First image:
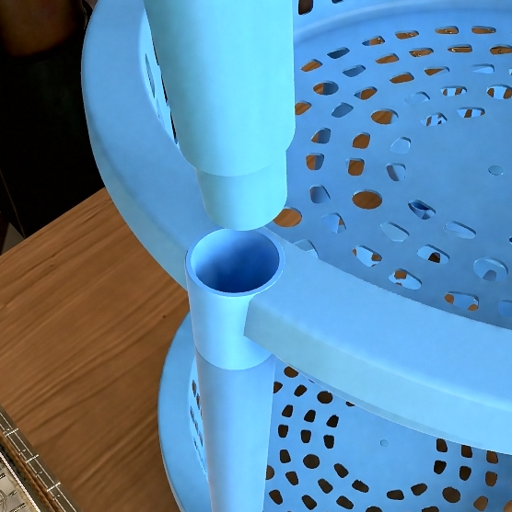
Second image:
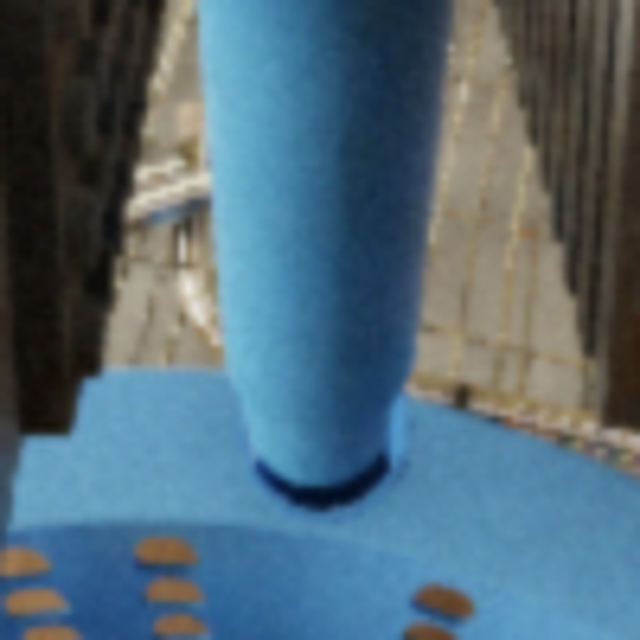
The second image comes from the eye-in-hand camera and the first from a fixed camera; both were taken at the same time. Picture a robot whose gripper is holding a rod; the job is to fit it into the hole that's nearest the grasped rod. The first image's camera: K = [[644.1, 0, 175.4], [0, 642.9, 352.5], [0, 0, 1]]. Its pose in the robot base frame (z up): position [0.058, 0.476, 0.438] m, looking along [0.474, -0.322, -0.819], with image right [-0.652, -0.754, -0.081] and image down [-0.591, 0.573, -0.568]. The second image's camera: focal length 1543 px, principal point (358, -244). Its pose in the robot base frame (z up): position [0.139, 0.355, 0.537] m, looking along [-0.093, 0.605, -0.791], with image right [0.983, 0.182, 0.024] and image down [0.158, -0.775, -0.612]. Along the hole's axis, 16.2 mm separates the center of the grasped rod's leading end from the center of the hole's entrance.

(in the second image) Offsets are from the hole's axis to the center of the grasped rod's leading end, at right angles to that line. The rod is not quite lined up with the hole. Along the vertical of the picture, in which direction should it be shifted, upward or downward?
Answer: Upward

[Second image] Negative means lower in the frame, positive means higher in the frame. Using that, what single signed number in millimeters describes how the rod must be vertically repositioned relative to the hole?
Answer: +2.7 mm

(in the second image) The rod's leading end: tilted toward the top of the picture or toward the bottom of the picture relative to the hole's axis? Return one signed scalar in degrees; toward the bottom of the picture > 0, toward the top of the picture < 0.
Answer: +9

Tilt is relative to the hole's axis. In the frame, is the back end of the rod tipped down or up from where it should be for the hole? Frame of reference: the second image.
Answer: up

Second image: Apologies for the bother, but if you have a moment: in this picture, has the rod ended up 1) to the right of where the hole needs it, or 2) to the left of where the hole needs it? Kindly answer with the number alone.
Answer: 2

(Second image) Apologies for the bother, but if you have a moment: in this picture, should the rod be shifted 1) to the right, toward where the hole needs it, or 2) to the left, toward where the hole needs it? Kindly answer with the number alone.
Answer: 1
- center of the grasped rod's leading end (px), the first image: (245, 198)
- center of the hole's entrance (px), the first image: (234, 259)
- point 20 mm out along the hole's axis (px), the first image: (234, 190)
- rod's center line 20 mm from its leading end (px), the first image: (235, 125)
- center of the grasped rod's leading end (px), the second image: (318, 413)
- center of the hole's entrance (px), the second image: (324, 426)
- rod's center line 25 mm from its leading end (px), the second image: (320, 310)
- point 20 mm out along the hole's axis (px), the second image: (325, 380)
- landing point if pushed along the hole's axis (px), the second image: (318, 449)
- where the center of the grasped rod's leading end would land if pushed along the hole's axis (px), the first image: (244, 253)

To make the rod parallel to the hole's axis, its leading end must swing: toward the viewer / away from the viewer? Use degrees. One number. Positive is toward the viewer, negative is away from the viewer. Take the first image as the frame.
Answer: +8

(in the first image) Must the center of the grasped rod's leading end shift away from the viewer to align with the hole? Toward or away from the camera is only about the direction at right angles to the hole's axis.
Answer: no
